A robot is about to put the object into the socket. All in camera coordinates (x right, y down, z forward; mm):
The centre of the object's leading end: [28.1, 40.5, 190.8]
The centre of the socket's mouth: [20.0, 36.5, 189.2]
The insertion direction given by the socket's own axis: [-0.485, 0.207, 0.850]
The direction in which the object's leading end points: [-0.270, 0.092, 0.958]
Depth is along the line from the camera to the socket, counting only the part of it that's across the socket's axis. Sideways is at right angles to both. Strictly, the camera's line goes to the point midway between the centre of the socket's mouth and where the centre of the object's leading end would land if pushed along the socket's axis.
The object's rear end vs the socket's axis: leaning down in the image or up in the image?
down
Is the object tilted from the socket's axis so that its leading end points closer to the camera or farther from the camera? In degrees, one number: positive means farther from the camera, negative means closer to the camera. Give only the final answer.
13.7
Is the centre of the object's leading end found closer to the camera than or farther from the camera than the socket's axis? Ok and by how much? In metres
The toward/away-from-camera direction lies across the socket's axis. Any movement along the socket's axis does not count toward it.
farther, 0.0081 m
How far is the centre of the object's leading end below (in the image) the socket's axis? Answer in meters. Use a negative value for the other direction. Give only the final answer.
0.0041
